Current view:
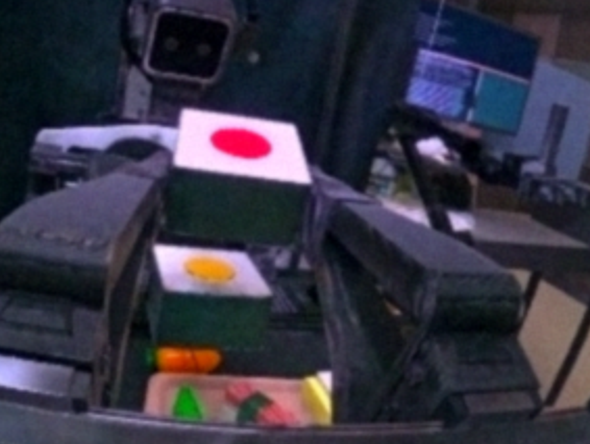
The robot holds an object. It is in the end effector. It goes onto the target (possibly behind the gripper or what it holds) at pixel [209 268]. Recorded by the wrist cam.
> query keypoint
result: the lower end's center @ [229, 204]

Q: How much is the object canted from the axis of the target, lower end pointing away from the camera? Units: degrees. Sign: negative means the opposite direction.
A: 18

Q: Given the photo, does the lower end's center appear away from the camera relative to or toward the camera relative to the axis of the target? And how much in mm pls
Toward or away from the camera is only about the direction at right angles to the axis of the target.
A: Toward, 11.7 mm

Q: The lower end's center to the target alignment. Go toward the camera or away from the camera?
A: Away

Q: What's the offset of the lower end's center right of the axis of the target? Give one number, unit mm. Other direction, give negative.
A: 2.1

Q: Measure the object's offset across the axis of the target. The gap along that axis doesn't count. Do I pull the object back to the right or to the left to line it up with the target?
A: left

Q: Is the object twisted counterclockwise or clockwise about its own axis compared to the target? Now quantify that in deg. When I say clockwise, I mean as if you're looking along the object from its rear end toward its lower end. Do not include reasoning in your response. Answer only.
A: Clockwise, 10 degrees

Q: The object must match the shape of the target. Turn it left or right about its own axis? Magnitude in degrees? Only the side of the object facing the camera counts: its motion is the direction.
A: Right, 10 degrees

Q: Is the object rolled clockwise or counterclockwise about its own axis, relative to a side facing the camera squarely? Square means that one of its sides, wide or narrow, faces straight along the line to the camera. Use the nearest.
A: Counterclockwise

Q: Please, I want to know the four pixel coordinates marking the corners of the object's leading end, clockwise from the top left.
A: [173, 165], [281, 180], [294, 249], [163, 233]

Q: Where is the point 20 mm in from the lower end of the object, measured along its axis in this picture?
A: [240, 147]

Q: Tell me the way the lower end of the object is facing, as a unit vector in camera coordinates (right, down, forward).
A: [-0.16, 0.85, 0.50]

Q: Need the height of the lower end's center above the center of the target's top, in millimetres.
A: 27.4 mm

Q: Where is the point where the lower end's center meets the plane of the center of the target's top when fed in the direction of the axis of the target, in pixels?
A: [213, 283]

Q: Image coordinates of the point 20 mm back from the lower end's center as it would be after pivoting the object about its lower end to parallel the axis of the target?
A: [241, 141]
